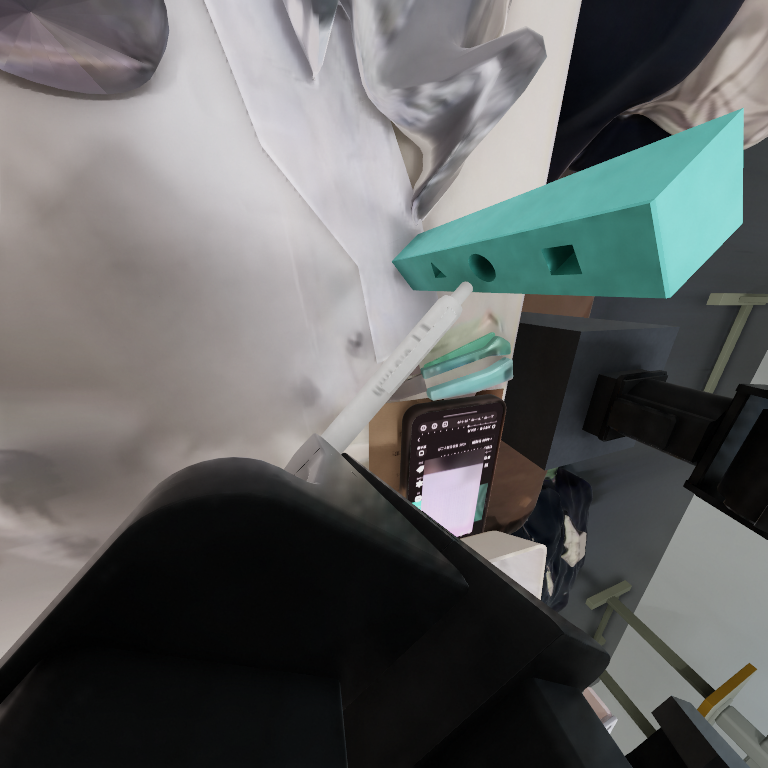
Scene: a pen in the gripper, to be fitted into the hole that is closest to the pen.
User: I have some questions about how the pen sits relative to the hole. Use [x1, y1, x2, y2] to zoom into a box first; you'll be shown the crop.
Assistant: [390, 220, 540, 370]
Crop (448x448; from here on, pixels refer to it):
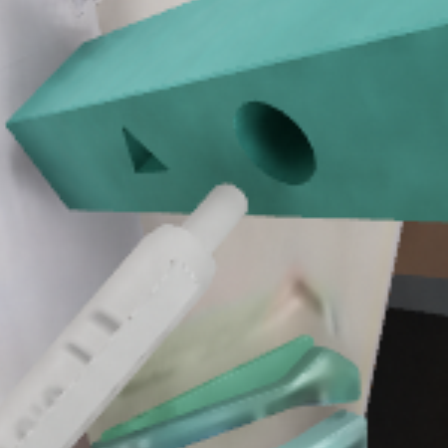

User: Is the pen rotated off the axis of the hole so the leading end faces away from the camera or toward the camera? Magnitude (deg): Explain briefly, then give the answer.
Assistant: If it were straight, the pen would be seen about 64° from end-on
It's seen about 63° from end-on
Its rear end leans 64 - 63 = 1° toward the camera, so its leading end points away from the camera
Answer: 1° away

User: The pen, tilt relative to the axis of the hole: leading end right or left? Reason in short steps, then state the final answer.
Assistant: Leading end at (234, 195)
30 mm back along its center line: (78, 376)
If it were straight, that would be at (67, 367)
The difference has a component of 13.6 px right
At about 7.98 px/mm, that's 13.6 / 7.98 = 1.7 mm
Its rear end leans asin(1.7 / 30) = 3° that way, so its leading end points left
Answer: left

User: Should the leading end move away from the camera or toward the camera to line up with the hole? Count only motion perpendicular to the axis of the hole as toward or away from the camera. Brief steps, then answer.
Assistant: Leading end at (234, 195), hole at (273, 144)
Gap along the axis ≈ 3.4 mm
Pushed straight in, it lands at (253, 176)
Its miss has a component of 36.6 px away from the camera
Scale that way ≈ 4.56 px/mm
Offset = 36.6 / 4.56 = 8.0 mm
Answer: toward
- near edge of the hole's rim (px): (295, 121)
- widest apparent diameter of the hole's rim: 102 px
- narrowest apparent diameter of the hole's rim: 58 px
